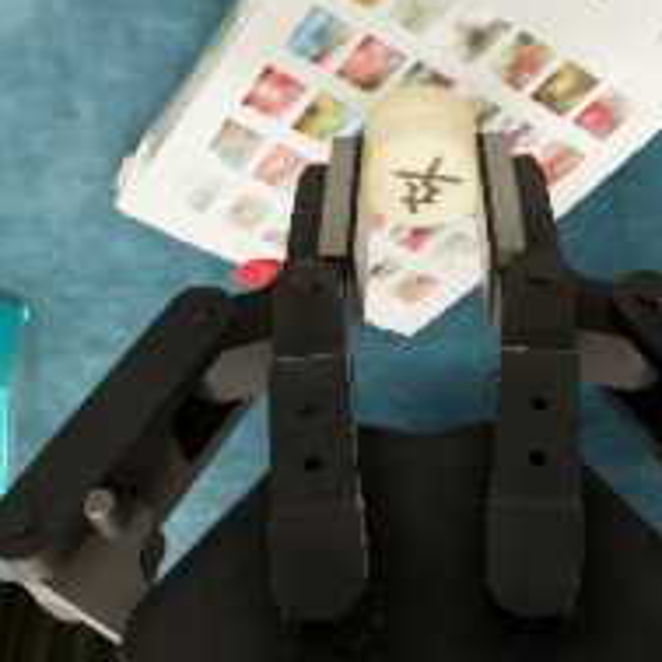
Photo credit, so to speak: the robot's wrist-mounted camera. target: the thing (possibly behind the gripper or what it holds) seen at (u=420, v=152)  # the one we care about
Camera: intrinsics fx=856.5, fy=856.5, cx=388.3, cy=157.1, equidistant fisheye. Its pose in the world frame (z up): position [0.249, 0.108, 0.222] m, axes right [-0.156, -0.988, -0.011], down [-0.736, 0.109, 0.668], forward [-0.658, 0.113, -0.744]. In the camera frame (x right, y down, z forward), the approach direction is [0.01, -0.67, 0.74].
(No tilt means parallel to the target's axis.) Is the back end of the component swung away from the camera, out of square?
No
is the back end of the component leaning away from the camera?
no
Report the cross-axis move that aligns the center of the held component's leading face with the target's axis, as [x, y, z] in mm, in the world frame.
[-0.5, 0.0, 0.0]
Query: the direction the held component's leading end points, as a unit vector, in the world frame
[-0.09, 0.01, -1.00]
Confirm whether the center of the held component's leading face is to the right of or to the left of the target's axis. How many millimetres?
0.0 mm
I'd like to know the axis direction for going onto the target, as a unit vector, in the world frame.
[0.00, 0.00, -1.00]
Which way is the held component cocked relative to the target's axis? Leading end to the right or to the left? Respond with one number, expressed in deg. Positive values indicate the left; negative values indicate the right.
-0.1
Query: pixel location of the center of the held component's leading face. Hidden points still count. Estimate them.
(420, 157)
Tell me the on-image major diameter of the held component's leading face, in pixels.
114 px
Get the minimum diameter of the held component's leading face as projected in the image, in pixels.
91 px
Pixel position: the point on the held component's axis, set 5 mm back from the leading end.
(420, 170)
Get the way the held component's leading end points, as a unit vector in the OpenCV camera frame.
[0.02, -0.60, 0.80]
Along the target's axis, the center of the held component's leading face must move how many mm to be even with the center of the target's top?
2.0 mm
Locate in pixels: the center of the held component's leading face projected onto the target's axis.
(420, 158)
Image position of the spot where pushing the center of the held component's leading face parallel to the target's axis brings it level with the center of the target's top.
(420, 151)
